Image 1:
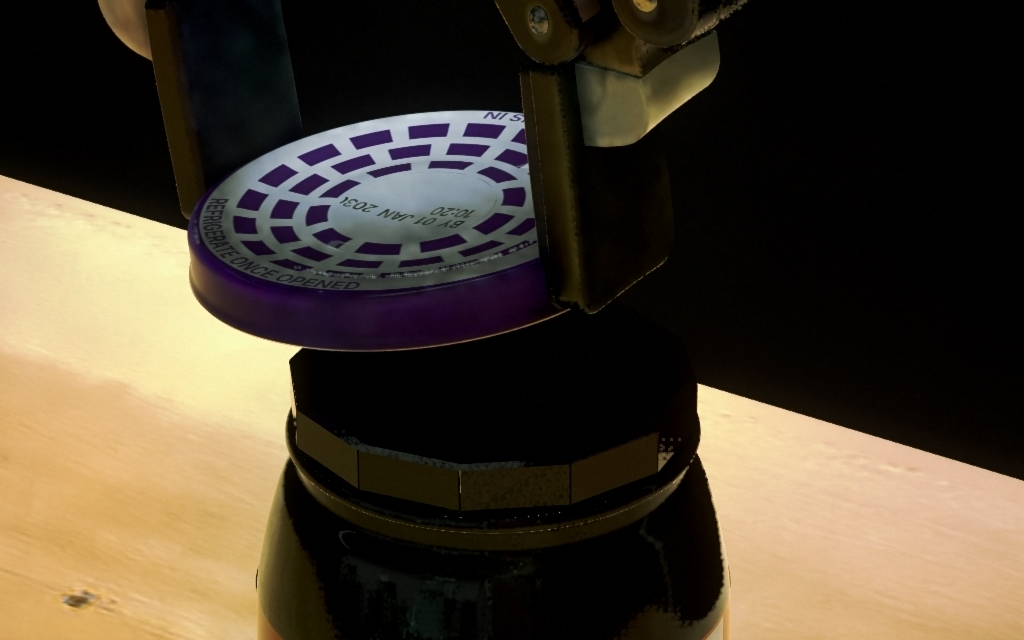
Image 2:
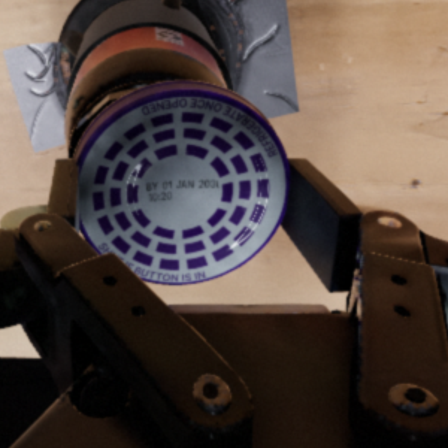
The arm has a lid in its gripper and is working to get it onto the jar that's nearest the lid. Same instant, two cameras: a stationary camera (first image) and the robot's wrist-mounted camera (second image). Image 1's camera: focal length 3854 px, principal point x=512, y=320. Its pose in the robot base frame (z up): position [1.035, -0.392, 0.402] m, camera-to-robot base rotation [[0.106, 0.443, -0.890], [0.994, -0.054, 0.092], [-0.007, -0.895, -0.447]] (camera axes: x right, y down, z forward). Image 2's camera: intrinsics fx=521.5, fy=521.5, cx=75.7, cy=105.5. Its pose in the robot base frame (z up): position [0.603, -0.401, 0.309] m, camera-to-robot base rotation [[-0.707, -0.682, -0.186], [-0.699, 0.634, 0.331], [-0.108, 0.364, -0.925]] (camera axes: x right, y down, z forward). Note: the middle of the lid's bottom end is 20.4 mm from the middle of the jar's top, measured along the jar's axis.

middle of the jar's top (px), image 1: x=492, y=372
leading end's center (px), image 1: x=420, y=250
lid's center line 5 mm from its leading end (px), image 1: x=416, y=218
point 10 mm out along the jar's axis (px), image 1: x=491, y=311
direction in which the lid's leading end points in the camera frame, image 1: [0.11, 0.90, 0.42]
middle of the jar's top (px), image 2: x=150, y=170
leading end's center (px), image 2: x=176, y=182
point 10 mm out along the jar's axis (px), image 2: x=151, y=184
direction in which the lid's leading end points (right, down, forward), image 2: [0.01, -0.33, 0.95]
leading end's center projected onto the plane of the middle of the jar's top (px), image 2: x=172, y=153
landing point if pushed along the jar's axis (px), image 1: x=423, y=375
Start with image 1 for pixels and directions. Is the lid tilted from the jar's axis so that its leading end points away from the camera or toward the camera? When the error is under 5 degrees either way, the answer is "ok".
ok
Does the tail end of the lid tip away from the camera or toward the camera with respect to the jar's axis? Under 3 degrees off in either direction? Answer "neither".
neither
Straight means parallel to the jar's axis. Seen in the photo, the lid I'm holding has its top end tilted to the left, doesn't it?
Yes
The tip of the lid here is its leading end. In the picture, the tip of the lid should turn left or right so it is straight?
left
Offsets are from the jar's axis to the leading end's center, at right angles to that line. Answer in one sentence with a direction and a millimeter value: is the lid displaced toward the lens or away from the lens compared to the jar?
It is displaced 0.9 mm toward the lens.
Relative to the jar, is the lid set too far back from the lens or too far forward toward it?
Too far forward toward the lens, 0.9 mm.
